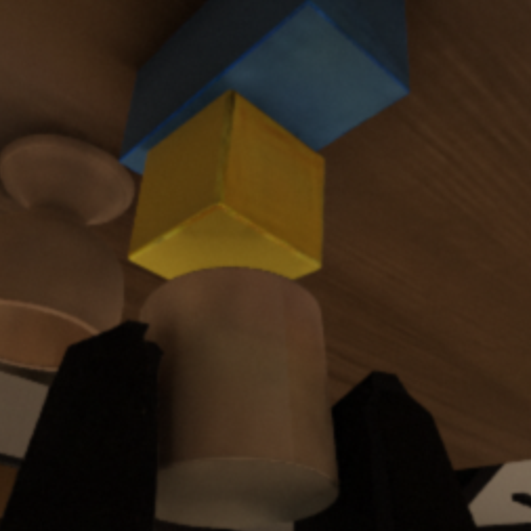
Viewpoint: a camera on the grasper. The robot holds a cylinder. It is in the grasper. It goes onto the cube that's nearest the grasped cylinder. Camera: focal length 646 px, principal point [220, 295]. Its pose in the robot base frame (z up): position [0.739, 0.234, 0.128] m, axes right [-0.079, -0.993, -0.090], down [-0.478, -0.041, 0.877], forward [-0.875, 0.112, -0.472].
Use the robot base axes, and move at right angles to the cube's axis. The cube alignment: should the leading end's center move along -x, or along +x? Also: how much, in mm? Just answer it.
-x, 16.8 mm
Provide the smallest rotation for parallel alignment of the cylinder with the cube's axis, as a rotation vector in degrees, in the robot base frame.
[-6, -7, 0]
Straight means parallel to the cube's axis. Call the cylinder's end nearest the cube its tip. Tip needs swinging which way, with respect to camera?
Toward the camera.
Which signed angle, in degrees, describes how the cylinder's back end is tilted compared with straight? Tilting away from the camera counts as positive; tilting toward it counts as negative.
-7°
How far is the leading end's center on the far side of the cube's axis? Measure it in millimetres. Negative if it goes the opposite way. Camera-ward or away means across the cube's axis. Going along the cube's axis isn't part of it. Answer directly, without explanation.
-17.2
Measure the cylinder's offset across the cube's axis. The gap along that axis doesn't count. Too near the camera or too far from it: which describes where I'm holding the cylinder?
Too near the camera.
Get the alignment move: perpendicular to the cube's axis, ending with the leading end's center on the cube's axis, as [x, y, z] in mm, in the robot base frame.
[-16.8, 4.3, 0.0]
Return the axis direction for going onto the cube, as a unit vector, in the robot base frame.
[0.00, 0.00, -1.00]
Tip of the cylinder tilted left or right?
Left
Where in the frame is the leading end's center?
[230, 320]
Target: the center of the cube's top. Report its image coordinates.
[223, 264]
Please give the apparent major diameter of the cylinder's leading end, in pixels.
180 px
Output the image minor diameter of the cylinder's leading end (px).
99 px
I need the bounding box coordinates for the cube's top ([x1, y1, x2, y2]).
[124, 203, 325, 310]
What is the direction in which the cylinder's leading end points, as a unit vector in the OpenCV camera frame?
[0.00, -0.82, 0.58]
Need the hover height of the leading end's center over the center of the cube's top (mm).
21.0 mm
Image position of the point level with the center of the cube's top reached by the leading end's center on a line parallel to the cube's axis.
[239, 216]
